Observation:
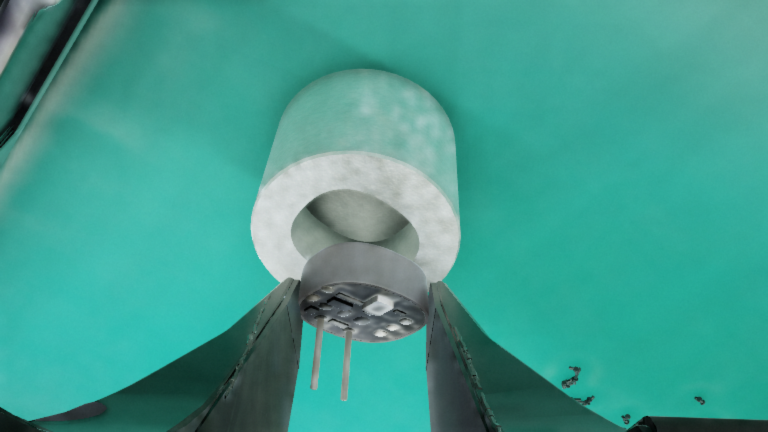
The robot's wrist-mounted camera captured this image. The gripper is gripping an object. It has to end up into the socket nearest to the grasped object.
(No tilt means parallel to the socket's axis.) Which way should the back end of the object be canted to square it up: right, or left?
It should be canted left.
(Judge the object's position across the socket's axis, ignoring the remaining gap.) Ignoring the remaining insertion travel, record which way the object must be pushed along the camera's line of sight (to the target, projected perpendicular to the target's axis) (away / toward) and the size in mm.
Toward, 3 mm
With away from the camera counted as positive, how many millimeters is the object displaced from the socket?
3 mm
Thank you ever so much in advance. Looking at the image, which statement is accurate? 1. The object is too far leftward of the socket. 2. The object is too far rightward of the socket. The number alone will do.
2
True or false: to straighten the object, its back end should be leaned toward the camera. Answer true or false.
true
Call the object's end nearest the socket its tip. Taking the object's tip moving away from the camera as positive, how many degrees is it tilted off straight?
-16°
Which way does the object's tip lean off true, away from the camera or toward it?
Toward
